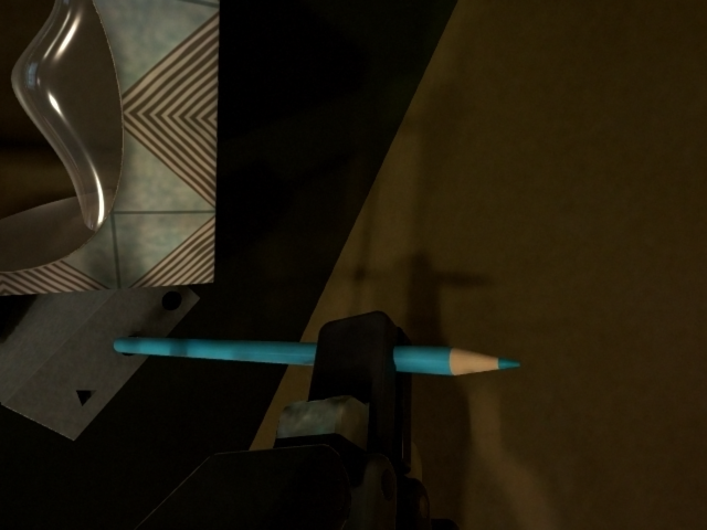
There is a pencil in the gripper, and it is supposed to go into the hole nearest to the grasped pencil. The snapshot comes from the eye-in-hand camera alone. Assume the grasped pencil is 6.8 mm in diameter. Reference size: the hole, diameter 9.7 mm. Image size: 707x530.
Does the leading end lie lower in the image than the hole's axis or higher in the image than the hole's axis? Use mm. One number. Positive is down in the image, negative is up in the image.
-2.6

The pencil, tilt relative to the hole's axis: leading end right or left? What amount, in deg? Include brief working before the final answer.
Leading end at (120, 344)
50 mm back along its center line: (188, 347)
If it were straight, that would be at (165, 381)
The difference has a component of 28.4 px right
At about 2.74 px/mm, that's 28.4 / 2.74 = 10.4 mm
Its tail end leans asin(10.4 / 50) = 12° that way, so its leading end points left
=> 12 degrees left

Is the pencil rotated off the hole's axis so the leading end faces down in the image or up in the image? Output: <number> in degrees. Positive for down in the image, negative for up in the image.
11

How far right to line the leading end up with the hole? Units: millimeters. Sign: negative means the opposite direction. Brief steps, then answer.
Leading end at (120, 344), hole at (130, 345)
Gap along the axis ≈ 2.0 mm
Pushed straight in, it lands at (118, 343)
Its miss has a component of 11.7 px left
Scale that way ≈ 2.42 px/mm
Offset = 11.7 / 2.42 = 4.8 mm
=> 4.8
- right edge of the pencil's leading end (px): (127, 342)
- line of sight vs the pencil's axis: 28 degrees
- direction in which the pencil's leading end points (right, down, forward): [-0.82, 0.08, 0.57]
